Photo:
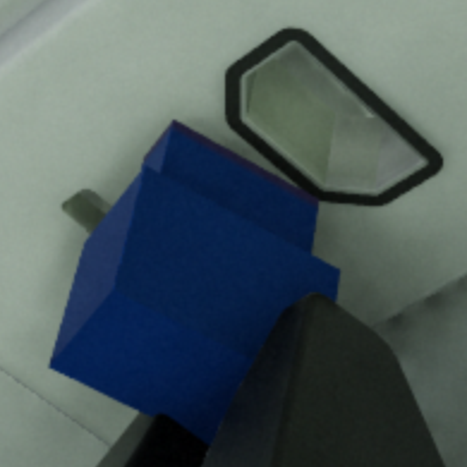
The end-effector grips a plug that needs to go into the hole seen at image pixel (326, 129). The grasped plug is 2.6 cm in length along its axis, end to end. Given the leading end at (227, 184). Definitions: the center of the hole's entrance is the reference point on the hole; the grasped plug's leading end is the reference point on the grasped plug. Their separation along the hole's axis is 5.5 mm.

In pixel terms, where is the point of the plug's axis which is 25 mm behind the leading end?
(188, 372)
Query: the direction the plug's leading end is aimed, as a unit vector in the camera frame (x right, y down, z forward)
[0.09, -0.69, 0.72]
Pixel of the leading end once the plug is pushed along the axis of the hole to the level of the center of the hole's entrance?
(234, 148)
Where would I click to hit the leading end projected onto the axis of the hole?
(320, 166)
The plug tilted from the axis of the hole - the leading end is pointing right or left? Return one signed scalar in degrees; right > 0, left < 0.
0
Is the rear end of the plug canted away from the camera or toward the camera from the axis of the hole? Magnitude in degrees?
toward, 1°
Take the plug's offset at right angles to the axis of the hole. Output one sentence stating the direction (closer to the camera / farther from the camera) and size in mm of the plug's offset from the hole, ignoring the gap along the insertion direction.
The plug is 5 mm farther from the camera.
